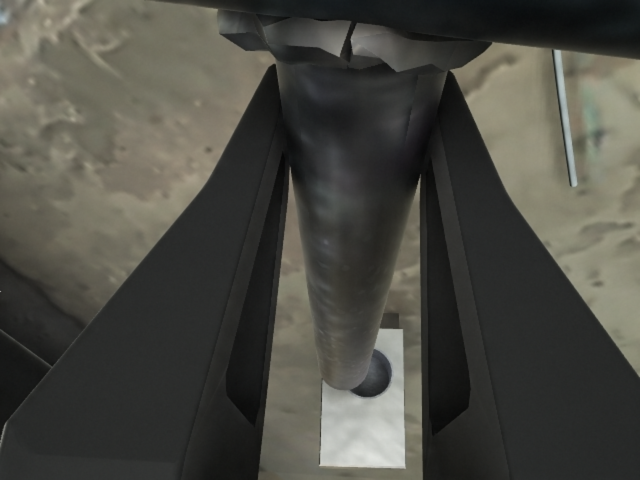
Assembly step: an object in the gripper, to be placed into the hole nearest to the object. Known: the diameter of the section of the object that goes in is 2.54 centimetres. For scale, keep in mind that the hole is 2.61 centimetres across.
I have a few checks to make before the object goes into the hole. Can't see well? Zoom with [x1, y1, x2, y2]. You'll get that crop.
[270, 300, 420, 450]
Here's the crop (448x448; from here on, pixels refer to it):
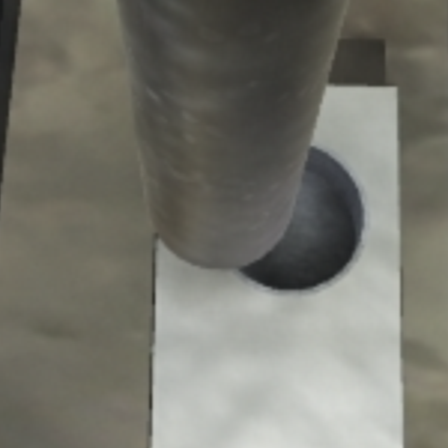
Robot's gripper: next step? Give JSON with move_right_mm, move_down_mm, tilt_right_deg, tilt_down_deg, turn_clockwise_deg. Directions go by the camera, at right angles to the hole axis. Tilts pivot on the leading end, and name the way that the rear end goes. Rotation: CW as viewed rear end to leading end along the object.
{"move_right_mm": 12.4, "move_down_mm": 1.0, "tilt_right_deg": 0, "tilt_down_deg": -1, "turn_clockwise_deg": 0}
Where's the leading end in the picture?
[219, 194]
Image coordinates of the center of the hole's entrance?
[289, 215]
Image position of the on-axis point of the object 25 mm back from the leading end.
[222, 166]
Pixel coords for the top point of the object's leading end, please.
[218, 121]
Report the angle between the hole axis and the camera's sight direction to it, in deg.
10.9
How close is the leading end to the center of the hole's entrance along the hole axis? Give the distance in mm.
Hard to tell when looking along the axis: probably 3 to 40 mm. A look from the side would help.
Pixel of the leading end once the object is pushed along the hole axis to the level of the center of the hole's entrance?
[218, 210]
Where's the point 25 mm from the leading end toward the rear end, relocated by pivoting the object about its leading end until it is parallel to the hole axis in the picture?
[221, 163]
